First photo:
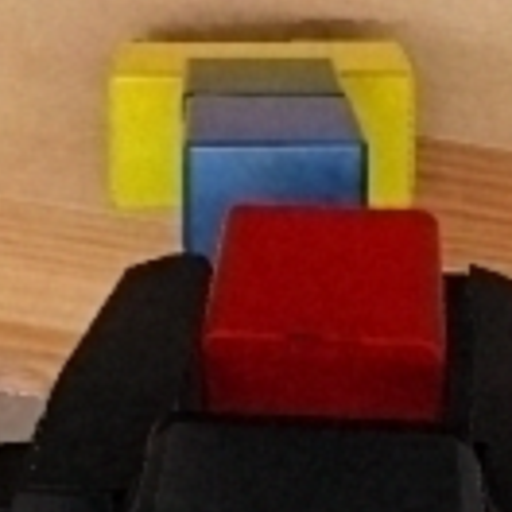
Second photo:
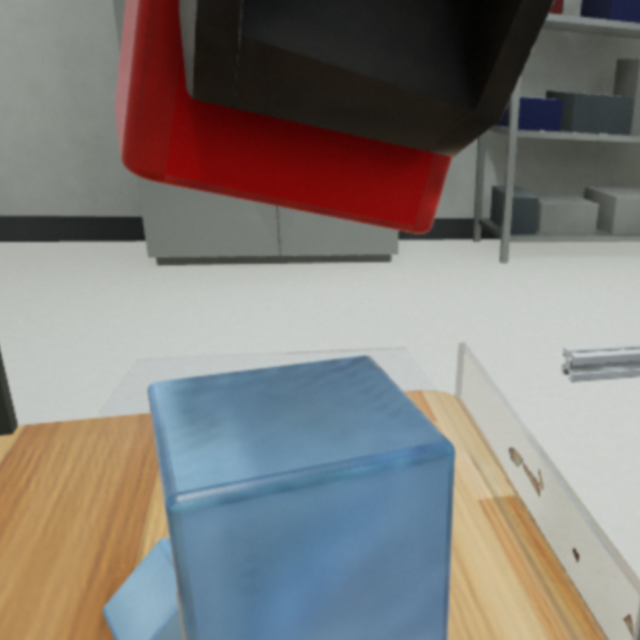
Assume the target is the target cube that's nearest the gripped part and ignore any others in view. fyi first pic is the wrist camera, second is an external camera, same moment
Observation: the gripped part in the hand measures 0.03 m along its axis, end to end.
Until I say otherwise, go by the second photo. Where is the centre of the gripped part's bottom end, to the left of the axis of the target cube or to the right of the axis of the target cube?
left

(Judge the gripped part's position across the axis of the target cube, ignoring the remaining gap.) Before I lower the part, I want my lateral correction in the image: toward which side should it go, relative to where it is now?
The right.

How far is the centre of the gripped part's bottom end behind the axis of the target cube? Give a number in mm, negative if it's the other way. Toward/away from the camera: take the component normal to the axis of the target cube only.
6.6

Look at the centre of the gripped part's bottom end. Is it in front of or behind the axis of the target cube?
behind

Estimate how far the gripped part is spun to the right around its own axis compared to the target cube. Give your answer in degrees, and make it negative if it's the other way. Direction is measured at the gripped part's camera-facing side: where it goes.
-0.1

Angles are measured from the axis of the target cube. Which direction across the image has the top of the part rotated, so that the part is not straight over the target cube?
Right
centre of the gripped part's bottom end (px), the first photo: (330, 293)
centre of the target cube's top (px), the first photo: (275, 230)
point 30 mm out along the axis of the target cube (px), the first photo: (284, 303)
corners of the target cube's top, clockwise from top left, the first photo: (181, 141), (370, 140), (368, 317), (182, 319)
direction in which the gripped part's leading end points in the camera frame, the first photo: [0.08, -0.38, 0.92]
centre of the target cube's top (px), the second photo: (292, 409)
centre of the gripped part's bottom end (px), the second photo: (268, 173)
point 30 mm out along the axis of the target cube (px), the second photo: (275, 134)
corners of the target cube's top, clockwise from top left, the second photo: (144, 378), (372, 350), (460, 444), (162, 504)
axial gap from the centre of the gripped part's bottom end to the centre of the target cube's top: 25.4 mm
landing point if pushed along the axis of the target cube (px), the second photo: (282, 386)
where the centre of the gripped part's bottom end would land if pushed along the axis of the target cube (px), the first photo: (318, 232)

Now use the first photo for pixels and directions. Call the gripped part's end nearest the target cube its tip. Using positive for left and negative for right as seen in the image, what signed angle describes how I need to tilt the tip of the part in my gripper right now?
8.2°
